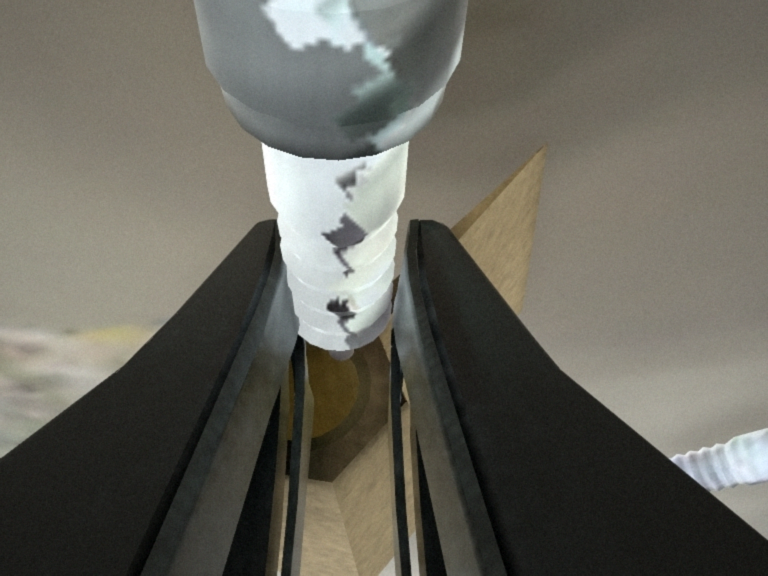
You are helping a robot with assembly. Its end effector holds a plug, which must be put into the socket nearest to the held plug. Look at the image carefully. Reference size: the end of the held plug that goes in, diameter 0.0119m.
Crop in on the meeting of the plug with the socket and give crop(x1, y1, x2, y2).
crop(100, 70, 560, 530)
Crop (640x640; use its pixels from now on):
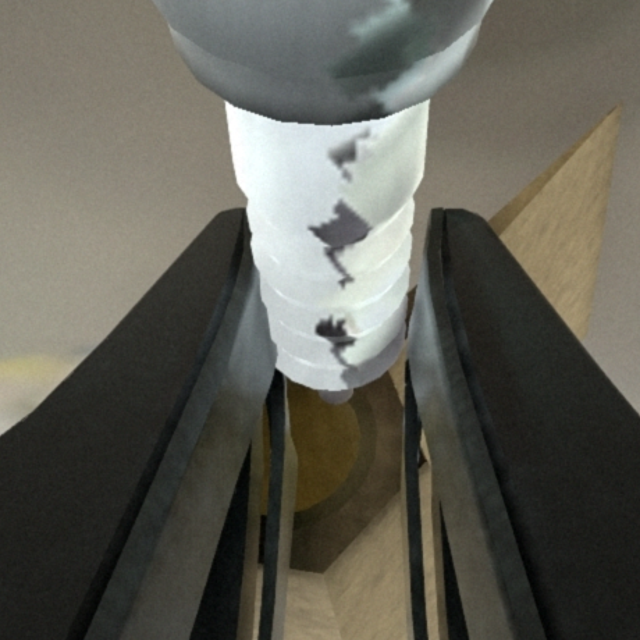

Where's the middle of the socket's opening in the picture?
[279, 440]

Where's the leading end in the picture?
[335, 388]

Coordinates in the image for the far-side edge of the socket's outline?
[264, 374]

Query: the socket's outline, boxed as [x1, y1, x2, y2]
[199, 372, 359, 515]

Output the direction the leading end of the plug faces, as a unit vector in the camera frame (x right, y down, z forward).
[-0.03, 0.57, 0.82]

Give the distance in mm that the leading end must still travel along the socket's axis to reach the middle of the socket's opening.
5.3 mm

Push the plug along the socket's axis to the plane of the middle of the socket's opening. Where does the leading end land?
[341, 420]

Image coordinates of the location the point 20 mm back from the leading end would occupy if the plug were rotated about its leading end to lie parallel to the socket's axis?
[306, 237]

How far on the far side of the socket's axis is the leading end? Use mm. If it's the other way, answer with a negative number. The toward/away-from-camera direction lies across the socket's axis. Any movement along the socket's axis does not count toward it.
0.4

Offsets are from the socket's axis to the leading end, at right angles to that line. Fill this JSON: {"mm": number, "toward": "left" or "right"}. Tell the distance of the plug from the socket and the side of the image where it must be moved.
{"mm": 5.7, "toward": "left"}

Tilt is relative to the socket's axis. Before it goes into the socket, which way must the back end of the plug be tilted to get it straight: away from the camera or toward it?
The back end must be tilted 2° away from the camera.

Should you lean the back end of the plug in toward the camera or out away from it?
away

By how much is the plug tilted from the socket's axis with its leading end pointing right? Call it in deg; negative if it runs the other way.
-5
